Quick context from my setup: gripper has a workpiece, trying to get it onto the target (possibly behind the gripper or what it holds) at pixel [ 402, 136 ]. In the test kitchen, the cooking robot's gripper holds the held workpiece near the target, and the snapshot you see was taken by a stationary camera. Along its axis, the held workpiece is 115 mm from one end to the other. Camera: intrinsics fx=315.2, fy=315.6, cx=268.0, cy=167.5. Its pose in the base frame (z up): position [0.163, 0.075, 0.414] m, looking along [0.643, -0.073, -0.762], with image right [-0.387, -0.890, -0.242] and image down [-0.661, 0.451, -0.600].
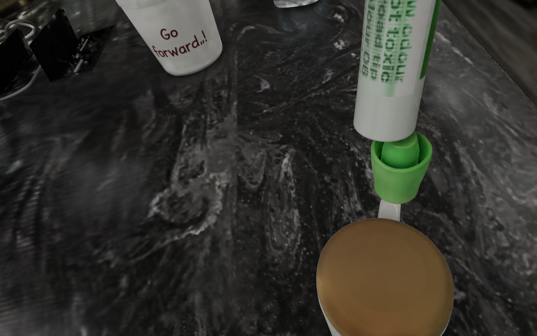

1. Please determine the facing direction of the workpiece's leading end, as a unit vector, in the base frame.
[-0.11, 0.18, -0.98]
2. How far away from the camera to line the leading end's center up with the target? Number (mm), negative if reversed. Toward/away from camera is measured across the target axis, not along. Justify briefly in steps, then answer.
Leading end at (383, 125), target at (402, 136)
Gap along the axis ≈ 3.5 mm
Pushed straight on, it lands at (382, 132)
Its miss has a component of 3.3 px farther from the camera
Scale that way ≈ 2.34 px/mm
Offset = 3.3 / 2.34 = 1.4 mm
Final answer: -1.4
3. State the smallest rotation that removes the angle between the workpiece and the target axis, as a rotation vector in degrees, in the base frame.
[-10, -6, 0]
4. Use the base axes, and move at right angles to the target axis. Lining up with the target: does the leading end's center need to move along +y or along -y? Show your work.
Move right ≈ 5.7 mm, along [-0.64, -0.77, 0.00]
Move farther from the camera ≈ -1.4 mm, along [0.77, -0.64, 0.00]
y: 5.7 × -0.77 + -1.4 × -0.64 = -3.5 mm
Final answer: -y
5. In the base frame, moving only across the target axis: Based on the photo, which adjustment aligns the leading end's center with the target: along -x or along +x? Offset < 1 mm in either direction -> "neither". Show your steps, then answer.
Move right ≈ 5.7 mm, along [-0.64, -0.77, 0.00]
Move farther from the camera ≈ -1.4 mm, along [0.77, -0.64, 0.00]
x: 5.7 × -0.64 + -1.4 × 0.77 = -4.7 mm
Final answer: -x
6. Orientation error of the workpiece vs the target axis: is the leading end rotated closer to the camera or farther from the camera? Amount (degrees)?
Closer, 11°
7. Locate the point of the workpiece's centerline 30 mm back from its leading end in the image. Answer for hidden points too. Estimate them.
(398, 25)
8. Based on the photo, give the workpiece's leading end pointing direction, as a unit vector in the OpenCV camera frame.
[0.12, 0.74, 0.66]
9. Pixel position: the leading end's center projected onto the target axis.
(402, 129)
